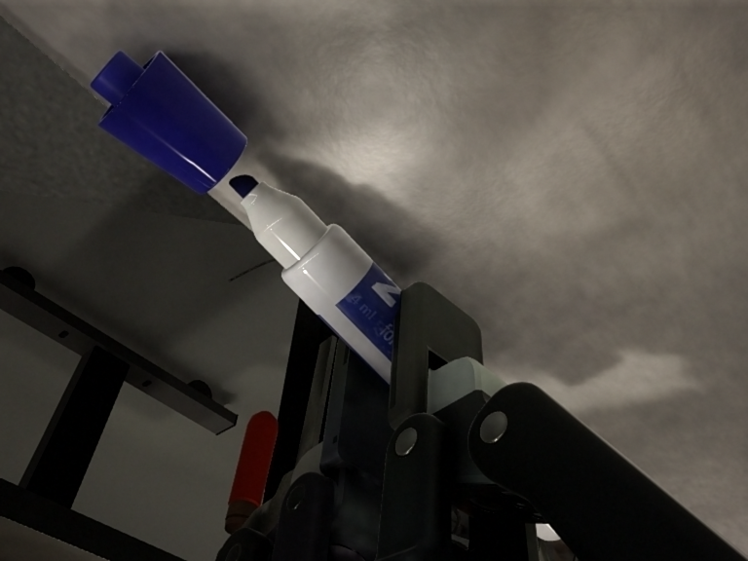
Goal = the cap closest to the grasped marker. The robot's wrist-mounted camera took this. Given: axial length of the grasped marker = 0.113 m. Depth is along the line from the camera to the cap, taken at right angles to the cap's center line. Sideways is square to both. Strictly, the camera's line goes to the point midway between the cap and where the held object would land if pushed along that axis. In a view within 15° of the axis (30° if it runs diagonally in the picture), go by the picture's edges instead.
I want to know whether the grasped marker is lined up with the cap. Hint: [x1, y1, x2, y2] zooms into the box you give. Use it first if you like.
[160, 110, 320, 270]
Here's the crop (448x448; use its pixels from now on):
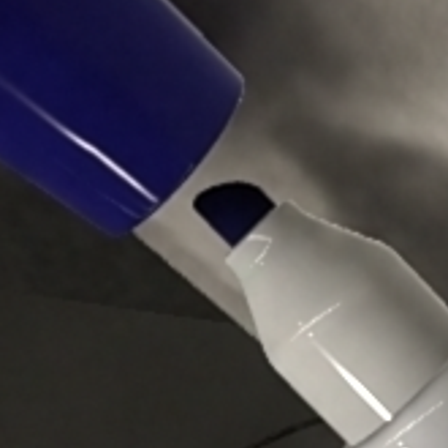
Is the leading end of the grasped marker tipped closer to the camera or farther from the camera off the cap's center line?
farther
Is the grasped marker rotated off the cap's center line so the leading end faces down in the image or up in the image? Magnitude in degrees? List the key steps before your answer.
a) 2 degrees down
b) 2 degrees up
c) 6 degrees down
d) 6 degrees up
Leading end at (203, 188)
20 mm back along its center line: (388, 379)
If it were straight, that would be at (394, 347)
The difference has a component of 27.6 px down in the image
At about 12.57 px/mm, that's 27.6 / 12.57 = 2.2 mm
Its tail end leans asin(2.2 / 20) = 6° that way, so its leading end points up in the image
Answer: d
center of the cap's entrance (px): (176, 155)
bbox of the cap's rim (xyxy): [117, 86, 236, 227]
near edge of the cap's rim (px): (192, 169)
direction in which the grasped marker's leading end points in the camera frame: [-0.68, -0.71, -0.21]
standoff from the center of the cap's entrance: 3.2 mm
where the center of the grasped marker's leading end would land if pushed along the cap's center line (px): (170, 161)
